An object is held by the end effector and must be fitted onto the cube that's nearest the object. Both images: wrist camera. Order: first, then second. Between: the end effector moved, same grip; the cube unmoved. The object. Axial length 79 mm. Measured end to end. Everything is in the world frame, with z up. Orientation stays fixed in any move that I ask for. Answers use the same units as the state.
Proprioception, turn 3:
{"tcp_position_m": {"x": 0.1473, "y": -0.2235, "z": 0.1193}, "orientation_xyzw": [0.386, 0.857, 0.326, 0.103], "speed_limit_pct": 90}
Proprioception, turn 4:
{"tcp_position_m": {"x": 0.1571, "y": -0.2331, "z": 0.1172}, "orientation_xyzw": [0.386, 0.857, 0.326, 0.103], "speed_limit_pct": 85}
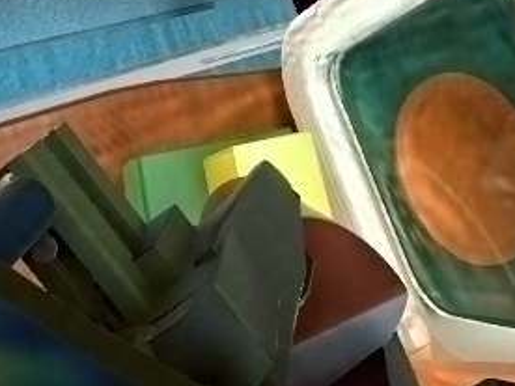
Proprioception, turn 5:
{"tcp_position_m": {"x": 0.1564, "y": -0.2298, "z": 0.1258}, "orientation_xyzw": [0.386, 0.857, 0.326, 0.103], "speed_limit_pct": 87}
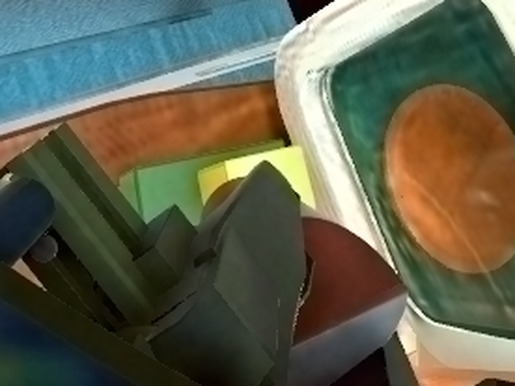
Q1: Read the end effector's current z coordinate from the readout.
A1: 0.1258 m
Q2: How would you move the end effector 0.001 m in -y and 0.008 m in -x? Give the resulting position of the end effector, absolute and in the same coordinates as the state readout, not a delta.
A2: {"x": 0.1484, "y": -0.2308, "z": 0.1258}
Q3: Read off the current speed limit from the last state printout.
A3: 87%
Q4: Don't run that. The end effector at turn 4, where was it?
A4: {"x": 0.1571, "y": -0.2331, "z": 0.1172}
